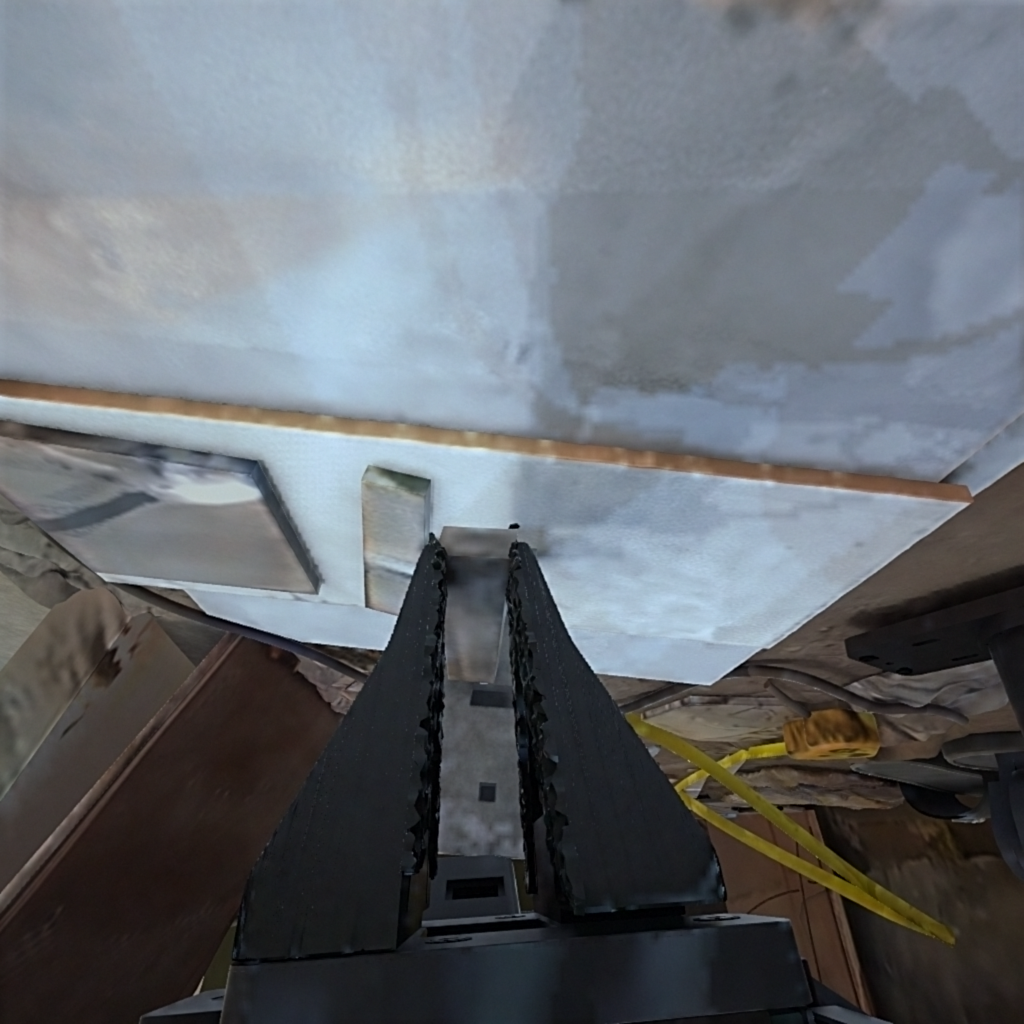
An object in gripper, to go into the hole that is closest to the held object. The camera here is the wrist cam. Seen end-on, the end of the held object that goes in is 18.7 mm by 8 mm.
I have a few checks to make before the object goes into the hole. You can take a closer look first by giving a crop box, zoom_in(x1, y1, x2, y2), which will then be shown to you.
zoom_in(410, 600, 570, 760)
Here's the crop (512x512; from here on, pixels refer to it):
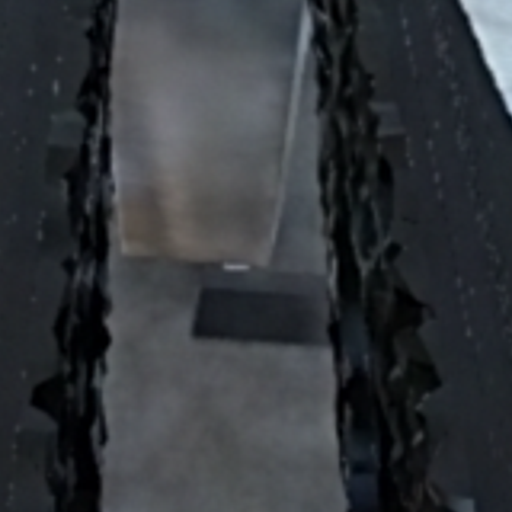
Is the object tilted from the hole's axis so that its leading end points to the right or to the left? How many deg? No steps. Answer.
Right, 1 degree
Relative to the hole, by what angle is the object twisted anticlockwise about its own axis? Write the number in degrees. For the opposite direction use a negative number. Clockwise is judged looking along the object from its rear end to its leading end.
-3
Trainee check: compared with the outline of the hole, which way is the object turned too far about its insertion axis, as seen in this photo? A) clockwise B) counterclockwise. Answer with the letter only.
A
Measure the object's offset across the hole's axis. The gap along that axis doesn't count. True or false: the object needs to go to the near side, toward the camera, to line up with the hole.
True
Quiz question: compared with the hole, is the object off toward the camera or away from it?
Away from it
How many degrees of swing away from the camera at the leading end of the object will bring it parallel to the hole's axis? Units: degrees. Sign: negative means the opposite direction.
-1
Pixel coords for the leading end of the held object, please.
[202, 231]
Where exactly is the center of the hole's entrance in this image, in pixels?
[269, 306]
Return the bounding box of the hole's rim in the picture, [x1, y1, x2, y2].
[187, 265, 349, 347]
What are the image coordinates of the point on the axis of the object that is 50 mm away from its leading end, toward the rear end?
[204, 86]
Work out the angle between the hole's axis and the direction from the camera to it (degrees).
14 degrees
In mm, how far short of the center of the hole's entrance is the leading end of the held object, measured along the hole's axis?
Unclear when looking along the axis: about 0 to 19 mm. A look from the side would settle it.
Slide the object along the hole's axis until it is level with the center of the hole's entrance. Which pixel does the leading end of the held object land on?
[202, 242]
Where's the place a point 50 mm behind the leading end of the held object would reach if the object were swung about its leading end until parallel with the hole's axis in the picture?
[210, 81]
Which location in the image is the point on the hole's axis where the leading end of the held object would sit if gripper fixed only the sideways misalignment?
[271, 296]
